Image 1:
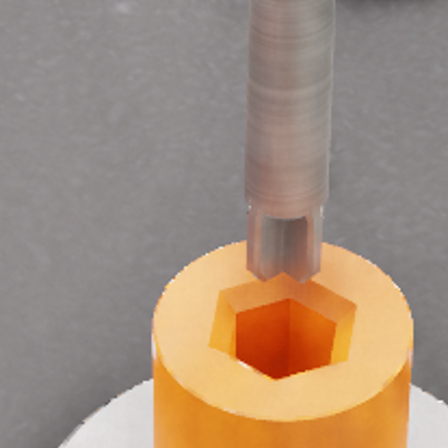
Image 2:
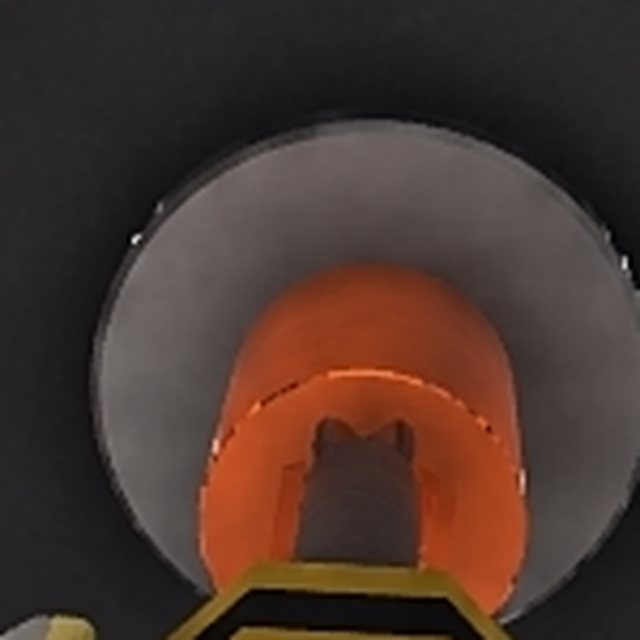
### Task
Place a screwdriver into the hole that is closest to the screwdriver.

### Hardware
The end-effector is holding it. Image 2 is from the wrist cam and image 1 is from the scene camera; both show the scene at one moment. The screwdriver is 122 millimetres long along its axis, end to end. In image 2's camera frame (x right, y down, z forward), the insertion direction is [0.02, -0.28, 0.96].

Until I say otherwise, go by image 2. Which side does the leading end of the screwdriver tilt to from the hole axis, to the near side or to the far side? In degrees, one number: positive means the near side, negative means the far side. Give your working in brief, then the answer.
If it were straight, the screwdriver would be seen about 22° from end-on
It's seen about 15° from end-on
Its rear end leans 22 - 15 = 7° to the near side, so its leading end points to the far side
Answer: -7

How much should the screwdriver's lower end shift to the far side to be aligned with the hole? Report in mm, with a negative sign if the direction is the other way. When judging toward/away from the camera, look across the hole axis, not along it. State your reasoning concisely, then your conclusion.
Image 2: leading end at [363, 458], hole at [362, 526]
Image 1: leading end at [283, 266], hole at [283, 325]
Let g be the gap along the axis, d the offset away from image 2's camera, and s the offset to the right in image 2
s ≈ -0.4 mm
In image 2 it looks -5.6 mm out along the axis: 0.4 g + 0.92 d = -5.6
In image 1 it looks 6.4 mm out along the axis: 0.71 g - 0.7 d - 0.03 s = 6.4
Solving: g = 2.1 mm, d = -7.0 mm
Answer: 7.0
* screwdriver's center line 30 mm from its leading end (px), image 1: [290, 39]
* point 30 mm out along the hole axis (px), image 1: [287, 118]
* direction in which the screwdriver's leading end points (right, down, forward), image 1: [-0.03, 0.79, 0.61]
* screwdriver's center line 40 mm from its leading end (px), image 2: [352, 620]
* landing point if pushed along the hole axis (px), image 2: [364, 450]
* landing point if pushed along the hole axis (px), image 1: [283, 280]

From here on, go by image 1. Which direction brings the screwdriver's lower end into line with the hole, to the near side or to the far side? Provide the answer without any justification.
near side

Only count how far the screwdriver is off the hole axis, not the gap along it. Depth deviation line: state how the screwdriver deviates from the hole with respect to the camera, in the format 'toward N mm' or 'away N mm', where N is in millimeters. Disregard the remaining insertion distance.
away 7.0 mm
